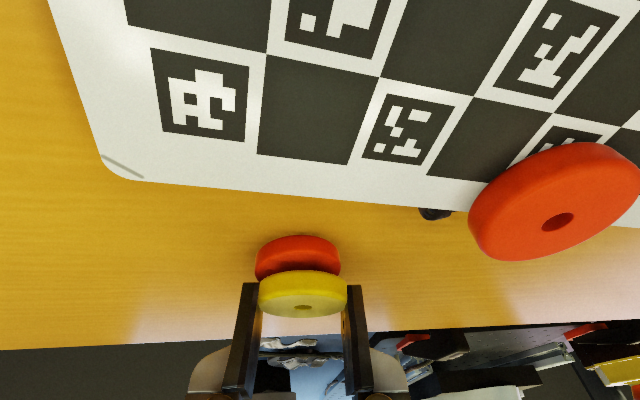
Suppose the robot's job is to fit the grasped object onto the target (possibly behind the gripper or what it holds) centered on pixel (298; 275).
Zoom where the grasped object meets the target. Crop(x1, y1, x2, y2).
crop(240, 150, 430, 340)
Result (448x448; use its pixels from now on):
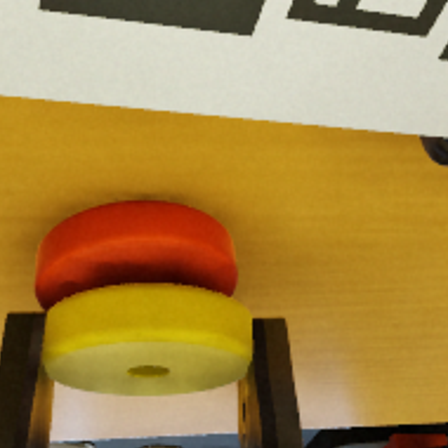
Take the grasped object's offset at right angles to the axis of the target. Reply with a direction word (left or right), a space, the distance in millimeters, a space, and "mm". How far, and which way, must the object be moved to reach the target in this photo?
left 2 mm
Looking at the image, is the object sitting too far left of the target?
No
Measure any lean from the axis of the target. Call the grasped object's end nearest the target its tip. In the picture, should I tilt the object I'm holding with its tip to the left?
Yes
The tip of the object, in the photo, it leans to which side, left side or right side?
right
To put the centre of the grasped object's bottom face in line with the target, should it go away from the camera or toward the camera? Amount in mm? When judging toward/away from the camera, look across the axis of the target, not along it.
0 mm
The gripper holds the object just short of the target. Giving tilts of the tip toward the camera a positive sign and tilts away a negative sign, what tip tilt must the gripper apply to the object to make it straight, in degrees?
-6°
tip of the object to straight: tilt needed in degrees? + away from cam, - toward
+6°
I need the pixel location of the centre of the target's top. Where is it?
(138, 295)
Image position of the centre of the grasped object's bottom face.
(148, 319)
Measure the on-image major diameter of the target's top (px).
202 px
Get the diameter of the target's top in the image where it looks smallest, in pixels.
95 px
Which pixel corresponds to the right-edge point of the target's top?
(238, 288)
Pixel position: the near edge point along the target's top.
(134, 241)
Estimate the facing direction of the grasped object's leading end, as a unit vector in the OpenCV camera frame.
[-0.02, -0.82, 0.58]
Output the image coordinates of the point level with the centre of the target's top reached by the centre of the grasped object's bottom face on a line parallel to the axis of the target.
(147, 295)
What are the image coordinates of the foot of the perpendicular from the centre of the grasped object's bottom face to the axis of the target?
(139, 319)
